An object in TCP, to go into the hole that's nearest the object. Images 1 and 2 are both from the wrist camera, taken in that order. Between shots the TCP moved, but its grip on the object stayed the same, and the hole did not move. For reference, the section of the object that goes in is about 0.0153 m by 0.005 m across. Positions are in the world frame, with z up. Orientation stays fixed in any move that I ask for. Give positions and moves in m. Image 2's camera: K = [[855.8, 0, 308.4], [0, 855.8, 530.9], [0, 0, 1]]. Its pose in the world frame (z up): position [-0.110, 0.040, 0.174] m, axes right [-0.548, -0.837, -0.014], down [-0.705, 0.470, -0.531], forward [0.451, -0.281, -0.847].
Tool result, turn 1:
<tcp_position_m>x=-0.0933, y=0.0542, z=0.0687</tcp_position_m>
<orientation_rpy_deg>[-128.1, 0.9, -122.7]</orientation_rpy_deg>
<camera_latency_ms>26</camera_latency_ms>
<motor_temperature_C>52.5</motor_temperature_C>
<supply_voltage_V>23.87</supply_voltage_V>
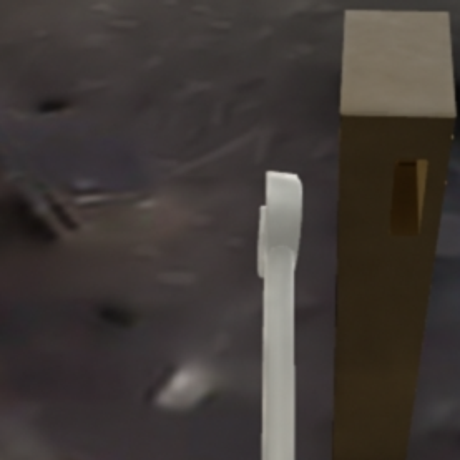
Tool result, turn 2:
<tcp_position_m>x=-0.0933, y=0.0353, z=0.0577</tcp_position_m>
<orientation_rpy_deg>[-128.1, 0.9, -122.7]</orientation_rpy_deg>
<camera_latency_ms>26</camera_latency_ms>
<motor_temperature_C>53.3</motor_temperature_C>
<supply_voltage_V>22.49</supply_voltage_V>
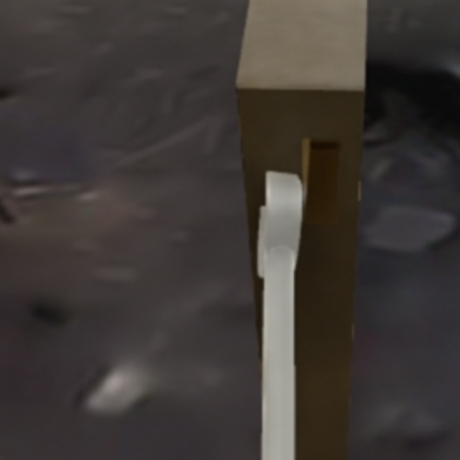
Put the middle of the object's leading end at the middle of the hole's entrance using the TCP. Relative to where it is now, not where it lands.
x=-0.0013, y=-0.0071, z=-0.0008
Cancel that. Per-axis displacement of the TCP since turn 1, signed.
x=0.0000, y=-0.0189, z=-0.0110
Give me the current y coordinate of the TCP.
0.0353 m
